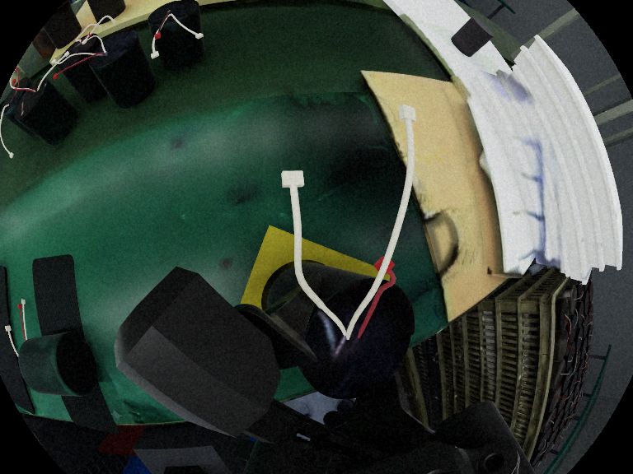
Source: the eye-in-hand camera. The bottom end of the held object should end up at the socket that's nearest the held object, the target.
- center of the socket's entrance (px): (305, 302)
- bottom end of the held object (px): (307, 303)
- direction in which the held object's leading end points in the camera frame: [-0.37, 0.02, 0.93]
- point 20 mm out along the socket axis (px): (309, 306)

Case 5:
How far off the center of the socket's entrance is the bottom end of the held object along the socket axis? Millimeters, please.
Can't tell exactly when looking along the axis: probably 0 to 13 mm. A side view would settle it.
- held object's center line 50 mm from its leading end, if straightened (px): (321, 314)

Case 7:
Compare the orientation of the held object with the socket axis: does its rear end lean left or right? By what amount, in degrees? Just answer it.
right, 7°

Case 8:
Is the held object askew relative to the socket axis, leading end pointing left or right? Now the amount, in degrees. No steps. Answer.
left, 7°

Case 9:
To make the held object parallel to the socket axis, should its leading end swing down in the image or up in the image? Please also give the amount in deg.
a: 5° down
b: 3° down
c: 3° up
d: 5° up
a

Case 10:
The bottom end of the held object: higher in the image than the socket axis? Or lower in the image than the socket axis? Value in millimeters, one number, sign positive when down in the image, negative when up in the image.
-0.4
